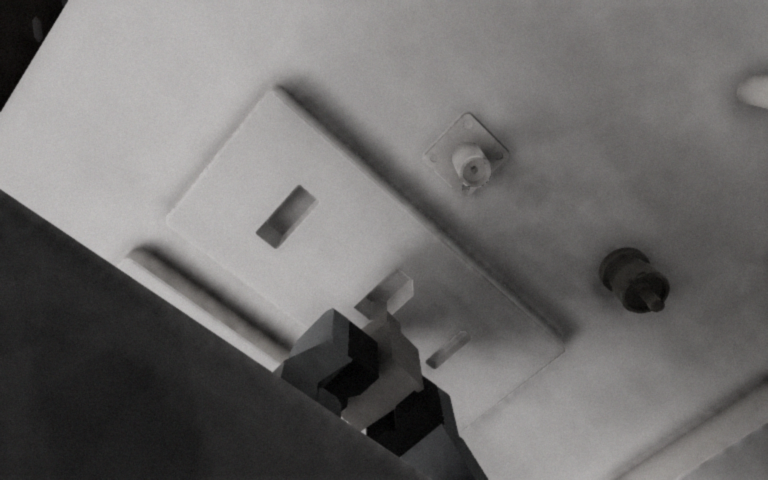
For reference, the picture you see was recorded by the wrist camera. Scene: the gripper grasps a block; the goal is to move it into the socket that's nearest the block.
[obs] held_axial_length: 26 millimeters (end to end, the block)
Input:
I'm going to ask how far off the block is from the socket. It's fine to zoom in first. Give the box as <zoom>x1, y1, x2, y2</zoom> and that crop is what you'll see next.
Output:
<zoom>250, 240, 430, 420</zoom>
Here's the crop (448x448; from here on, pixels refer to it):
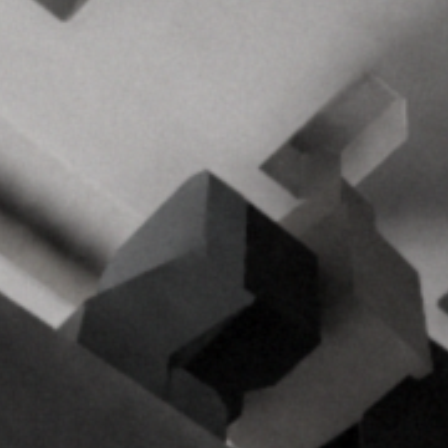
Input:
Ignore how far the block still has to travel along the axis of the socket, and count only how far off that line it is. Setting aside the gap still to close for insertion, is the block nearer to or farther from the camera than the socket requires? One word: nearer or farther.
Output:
farther
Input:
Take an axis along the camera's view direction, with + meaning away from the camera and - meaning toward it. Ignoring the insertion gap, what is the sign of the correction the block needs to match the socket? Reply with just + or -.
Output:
-
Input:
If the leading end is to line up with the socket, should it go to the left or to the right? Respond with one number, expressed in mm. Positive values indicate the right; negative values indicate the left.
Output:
3.6
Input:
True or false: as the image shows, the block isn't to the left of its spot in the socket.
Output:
False
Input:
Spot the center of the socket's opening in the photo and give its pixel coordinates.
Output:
(340, 143)
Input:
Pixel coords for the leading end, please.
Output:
(308, 237)
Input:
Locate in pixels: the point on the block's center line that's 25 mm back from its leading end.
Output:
(311, 383)
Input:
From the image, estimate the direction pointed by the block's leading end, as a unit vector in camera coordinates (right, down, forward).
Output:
[-0.03, -0.41, 0.91]
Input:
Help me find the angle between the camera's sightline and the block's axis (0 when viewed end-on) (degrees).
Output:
35 deg
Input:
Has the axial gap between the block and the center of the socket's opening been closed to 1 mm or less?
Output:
No
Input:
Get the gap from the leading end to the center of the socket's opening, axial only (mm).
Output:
6.7 mm
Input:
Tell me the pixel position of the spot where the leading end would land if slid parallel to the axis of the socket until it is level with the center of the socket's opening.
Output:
(310, 205)
